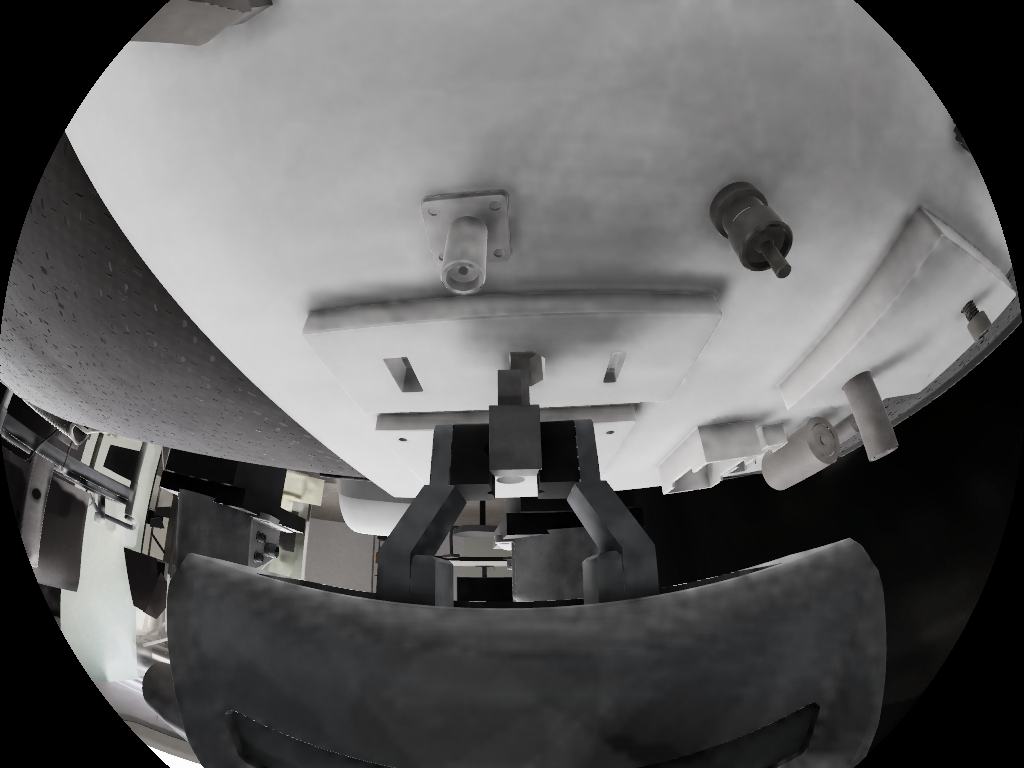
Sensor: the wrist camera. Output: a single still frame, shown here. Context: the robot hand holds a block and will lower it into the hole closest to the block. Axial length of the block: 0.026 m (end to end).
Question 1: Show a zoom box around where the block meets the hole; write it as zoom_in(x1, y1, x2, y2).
zoom_in(400, 280, 590, 470)
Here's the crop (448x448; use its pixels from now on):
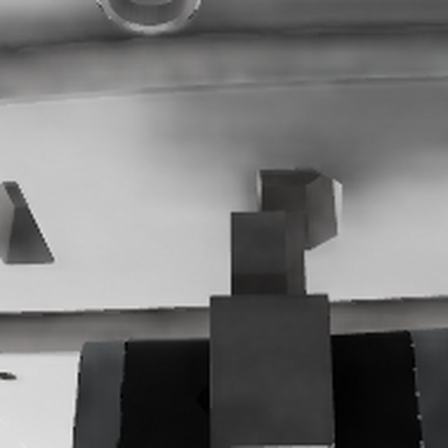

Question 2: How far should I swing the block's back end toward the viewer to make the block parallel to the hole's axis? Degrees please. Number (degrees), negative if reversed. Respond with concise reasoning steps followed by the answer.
If it were straight, the block would be seen about 58° from end-on
It's seen about 70° from end-on
Its back end leans 70 - 58 = 12° away from the viewer, so its leading end points toward the viewer
Answer: 12

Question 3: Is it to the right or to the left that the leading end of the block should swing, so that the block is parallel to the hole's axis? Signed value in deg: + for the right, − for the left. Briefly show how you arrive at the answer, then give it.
Leading end at x=266, y=236
20 mm back along its center line: x=270, y=404
If it were straight, that would be at x=271, y=394
The difference has a component of 2.4 px to the left
At about 9.09 px/mm, that's 2.4 / 9.09 = 0.3 mm
Its back end leans asin(0.3 / 20) = 1° that way, so its leading end points to the right
Answer: -1

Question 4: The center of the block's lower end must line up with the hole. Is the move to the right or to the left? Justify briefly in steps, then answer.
Leading end at x=266, y=236, hole at x=298, y=214
Gap along the axis ≈ 5.2 mm
Pushed straight in, it lands at x=265, y=200
Its miss has a component of 32.4 px to the left
Scale that way ≈ 8.08 px/mm
Offset = 32.4 / 8.08 = 4.0 mm
Answer: right

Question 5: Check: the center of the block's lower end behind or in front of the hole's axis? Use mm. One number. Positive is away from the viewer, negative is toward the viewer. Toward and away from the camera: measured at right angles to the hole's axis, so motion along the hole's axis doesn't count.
-3.3

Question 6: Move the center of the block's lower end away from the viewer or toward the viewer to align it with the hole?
away

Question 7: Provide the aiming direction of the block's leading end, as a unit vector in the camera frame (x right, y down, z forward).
[-0.02, -0.94, 0.33]

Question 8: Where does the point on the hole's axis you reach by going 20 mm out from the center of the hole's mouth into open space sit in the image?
x=306, y=361

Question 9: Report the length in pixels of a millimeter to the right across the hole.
8.0

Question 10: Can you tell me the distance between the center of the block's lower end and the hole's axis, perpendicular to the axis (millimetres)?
5.2 mm
